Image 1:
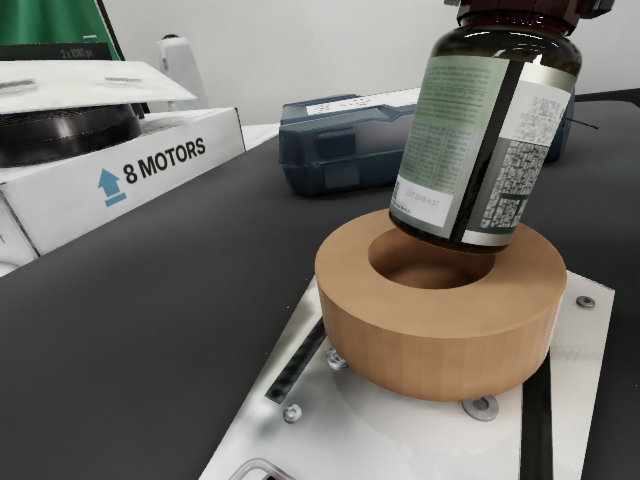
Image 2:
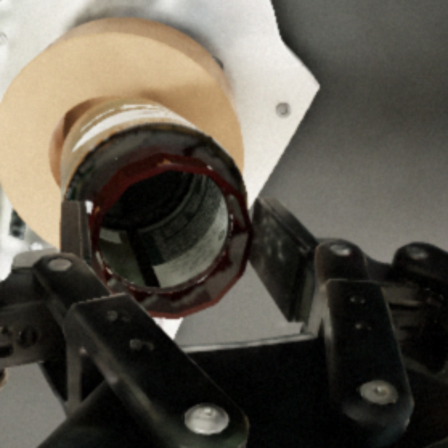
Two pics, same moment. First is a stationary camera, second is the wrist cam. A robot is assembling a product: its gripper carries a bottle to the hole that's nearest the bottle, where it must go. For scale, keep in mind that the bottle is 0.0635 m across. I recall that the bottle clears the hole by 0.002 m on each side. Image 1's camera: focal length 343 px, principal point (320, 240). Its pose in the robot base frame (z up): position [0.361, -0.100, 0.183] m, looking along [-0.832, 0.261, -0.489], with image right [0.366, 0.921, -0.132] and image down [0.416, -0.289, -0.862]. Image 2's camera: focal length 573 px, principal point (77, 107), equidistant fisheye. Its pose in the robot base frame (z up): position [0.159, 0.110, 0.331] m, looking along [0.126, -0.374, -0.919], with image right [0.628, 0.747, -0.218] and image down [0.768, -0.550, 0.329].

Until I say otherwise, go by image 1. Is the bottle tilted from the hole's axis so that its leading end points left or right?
Left
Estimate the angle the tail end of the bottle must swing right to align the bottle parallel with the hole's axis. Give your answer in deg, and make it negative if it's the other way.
-14.5
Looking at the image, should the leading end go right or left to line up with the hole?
Left
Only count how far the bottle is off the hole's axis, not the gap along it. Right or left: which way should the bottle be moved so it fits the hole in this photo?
left
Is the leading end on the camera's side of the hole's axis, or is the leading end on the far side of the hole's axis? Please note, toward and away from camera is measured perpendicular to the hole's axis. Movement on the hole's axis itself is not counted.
Far side
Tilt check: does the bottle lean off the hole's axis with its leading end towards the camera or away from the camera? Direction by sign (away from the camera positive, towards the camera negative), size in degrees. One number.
-13.0
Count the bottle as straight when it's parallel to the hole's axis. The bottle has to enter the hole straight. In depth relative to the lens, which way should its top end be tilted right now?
Toward the lens
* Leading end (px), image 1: (443, 232)
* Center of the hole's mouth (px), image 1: (428, 251)
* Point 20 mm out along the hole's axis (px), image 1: (428, 219)
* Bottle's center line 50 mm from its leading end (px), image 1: (474, 139)
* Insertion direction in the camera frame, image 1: [0.13, 0.86, 0.49]
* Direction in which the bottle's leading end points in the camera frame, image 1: [-0.18, 0.91, 0.36]
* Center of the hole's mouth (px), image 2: (114, 160)
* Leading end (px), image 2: (126, 162)
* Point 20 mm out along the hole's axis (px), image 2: (107, 178)
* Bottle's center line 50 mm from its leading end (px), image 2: (142, 189)
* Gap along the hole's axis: 9.9 mm
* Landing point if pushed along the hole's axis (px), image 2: (129, 153)
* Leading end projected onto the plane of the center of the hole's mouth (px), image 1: (442, 248)
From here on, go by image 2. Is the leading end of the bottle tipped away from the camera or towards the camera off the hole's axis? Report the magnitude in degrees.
Away, 16.7°
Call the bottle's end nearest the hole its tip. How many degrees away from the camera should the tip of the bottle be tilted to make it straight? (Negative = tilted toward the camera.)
-16.7°
